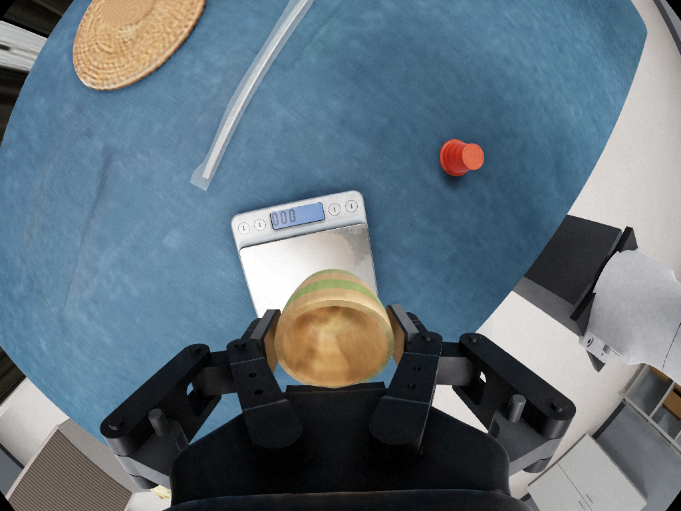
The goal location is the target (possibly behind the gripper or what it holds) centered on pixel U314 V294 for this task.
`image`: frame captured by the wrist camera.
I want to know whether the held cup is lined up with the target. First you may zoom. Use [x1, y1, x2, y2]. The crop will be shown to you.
[170, 170, 460, 460]
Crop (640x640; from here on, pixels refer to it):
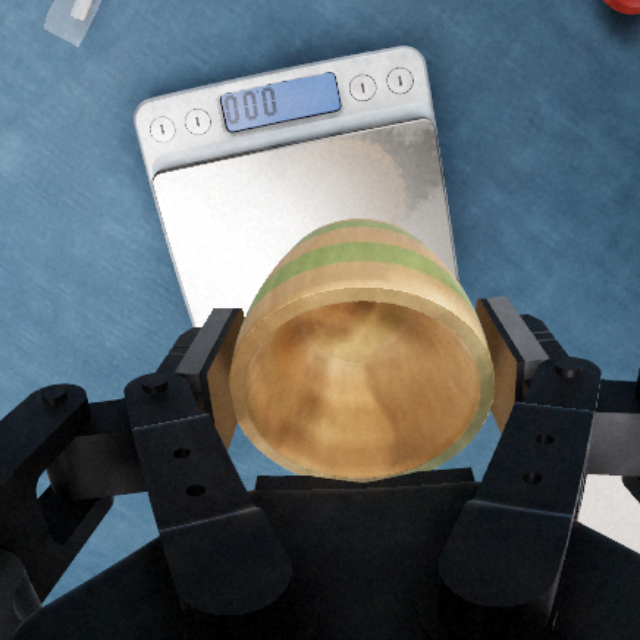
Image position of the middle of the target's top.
(318, 275)
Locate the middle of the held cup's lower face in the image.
(359, 294)
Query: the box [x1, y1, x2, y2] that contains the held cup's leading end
[275, 216, 444, 361]
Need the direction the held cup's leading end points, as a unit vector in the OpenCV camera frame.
[-0.04, -0.37, 0.93]
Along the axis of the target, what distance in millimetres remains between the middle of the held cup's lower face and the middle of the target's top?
45.8 mm
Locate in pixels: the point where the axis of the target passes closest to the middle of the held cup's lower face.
(320, 340)
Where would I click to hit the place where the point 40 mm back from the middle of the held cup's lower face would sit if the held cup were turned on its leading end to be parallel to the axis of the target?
(373, 371)
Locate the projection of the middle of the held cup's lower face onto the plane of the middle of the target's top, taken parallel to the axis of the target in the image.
(349, 236)
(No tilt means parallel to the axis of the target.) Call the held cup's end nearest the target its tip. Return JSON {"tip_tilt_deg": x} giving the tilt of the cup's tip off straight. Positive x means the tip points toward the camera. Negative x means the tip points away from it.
{"tip_tilt_deg": 5.3}
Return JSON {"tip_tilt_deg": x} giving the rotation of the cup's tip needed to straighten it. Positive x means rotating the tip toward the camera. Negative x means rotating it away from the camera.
{"tip_tilt_deg": -5.3}
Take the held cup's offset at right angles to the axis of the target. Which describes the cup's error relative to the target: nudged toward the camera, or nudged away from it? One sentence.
It's nudged toward the camera.
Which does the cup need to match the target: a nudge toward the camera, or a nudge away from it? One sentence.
It needs a nudge away from the camera.
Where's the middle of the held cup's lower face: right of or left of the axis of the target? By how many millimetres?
right, 12.4 mm
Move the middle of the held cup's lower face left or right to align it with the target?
left
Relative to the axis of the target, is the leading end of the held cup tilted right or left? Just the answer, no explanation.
right
